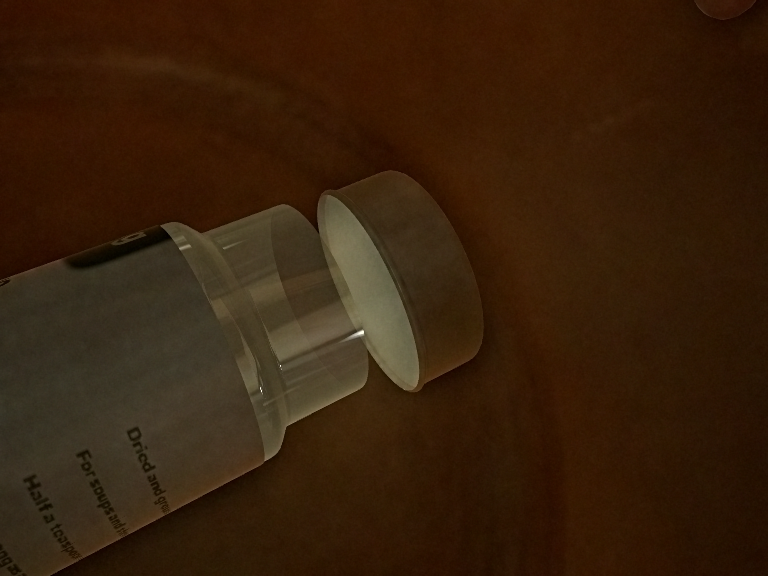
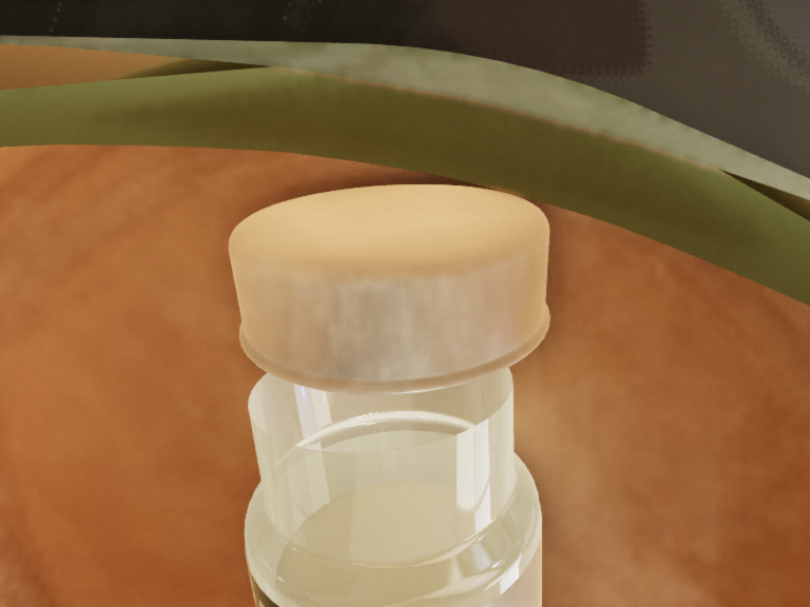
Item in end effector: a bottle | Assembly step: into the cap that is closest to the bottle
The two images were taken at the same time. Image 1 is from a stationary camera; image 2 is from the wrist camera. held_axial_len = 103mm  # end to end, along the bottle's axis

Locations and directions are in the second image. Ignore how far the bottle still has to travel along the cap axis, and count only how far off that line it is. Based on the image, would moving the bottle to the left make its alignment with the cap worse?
Yes
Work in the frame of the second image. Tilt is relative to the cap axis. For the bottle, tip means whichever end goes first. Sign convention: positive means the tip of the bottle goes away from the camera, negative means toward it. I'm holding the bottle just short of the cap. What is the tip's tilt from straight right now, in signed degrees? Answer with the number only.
6
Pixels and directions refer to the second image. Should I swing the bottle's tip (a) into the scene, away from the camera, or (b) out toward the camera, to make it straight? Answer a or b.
b
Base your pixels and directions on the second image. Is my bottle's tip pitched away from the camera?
Yes.
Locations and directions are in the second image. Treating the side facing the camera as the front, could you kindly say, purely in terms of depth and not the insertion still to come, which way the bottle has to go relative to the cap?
Toward the back
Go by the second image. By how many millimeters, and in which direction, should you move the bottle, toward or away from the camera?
1.9 mm away from the camera
